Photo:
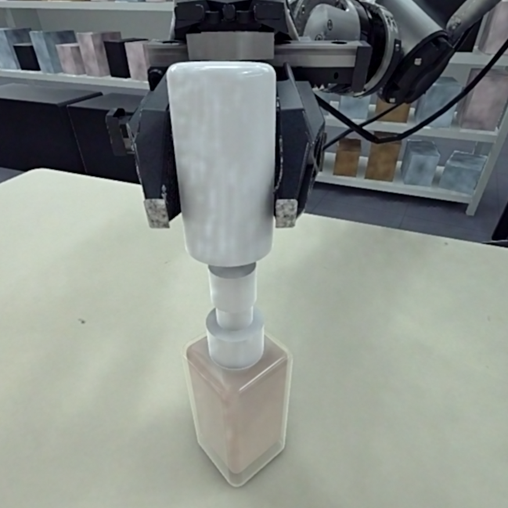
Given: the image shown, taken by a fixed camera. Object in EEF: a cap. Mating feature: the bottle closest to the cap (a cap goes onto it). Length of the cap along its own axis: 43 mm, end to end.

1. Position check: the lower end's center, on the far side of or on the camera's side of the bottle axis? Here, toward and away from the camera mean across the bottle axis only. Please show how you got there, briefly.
Lower end at (229, 244), bottle at (232, 262)
Gap along the axis ≈ 7.8 mm
Pushed straight on, it lands at (230, 268)
Its miss has a component of 6.0 px towards the camera
Scale that way ≈ 1.96 px/mm
Offset = 6.0 / 1.96 = 3.1 mm
Final answer: Camera's side

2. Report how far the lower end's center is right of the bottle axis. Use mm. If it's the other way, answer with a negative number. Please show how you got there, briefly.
Lower end at (229, 244), bottle at (232, 262)
Gap along the axis ≈ 7.8 mm
Pushed straight on, it lands at (230, 268)
Its miss has a component of 1.5 px left
Scale that way ≈ 3.42 px/mm
Offset = 1.5 / 3.42 = 0.4 mm
Final answer: -0.4

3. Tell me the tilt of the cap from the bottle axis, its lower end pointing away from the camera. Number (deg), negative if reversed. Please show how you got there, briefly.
If it were straight, the cap would be seen about 58° from end-on
It's seen about 63° from end-on
Its back end leans 63 - 58 = 5° away from the camera, so its lower end points towards the camera
Final answer: -5

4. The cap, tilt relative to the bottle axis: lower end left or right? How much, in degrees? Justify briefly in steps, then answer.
Lower end at (229, 244)
30 mm back along its center line: (224, 128)
If it were straight, that would be at (223, 130)
The difference has a component of 0.6 px right
At about 4.42 px/mm, that's 0.6 / 4.42 = 0.1 mm
Its back end leans asin(0.1 / 30) = 0° that way
Final answer: 0°

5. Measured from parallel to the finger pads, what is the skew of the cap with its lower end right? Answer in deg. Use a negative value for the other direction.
-1

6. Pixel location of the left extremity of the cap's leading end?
(185, 246)

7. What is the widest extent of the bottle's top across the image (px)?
49

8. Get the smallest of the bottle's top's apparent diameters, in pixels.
27

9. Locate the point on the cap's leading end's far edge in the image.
(228, 226)

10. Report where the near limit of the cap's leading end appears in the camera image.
(230, 267)

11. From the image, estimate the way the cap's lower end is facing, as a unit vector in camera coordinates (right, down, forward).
[-0.01, 0.83, 0.56]

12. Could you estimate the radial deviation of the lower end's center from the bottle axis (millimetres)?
3.1
